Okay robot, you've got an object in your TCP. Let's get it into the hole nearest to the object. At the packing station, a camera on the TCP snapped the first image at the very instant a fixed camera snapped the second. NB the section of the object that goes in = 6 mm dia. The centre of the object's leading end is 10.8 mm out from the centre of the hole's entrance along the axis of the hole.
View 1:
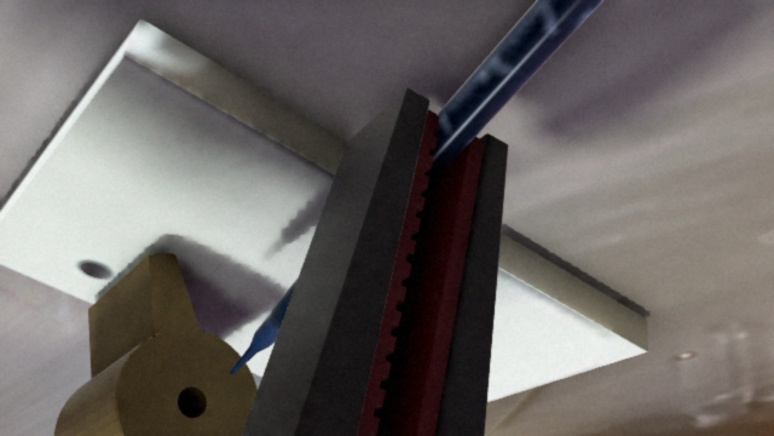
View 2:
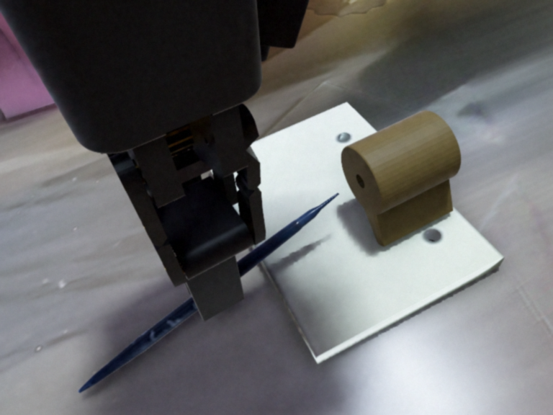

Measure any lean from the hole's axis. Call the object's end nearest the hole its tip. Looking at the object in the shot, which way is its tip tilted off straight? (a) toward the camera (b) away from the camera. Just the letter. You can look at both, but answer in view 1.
a
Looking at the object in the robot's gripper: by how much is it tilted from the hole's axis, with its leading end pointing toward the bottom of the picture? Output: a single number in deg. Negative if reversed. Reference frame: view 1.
12
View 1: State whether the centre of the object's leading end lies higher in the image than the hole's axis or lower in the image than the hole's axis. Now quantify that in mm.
1.6 mm higher
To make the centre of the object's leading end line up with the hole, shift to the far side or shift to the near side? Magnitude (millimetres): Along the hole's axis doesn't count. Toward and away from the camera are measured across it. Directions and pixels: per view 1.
6.7 mm to the near side
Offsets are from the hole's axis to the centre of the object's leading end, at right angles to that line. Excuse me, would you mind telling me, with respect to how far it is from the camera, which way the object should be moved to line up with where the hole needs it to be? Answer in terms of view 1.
Nearer the camera
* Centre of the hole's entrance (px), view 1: x=192, y=402
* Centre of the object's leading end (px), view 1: x=231, y=373
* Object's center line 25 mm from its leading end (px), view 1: x=280, y=319
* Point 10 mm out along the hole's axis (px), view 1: x=210, y=392
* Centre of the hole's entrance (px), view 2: x=360, y=181
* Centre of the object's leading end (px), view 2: x=338, y=193
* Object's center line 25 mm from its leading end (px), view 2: x=299, y=223
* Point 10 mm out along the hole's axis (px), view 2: x=343, y=189
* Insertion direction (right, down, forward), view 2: [0.89, -0.43, 0.16]
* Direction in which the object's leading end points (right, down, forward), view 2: [0.79, -0.61, 0.05]
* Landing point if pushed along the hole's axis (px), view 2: x=356, y=184
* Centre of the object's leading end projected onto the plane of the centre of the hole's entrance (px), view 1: x=211, y=384
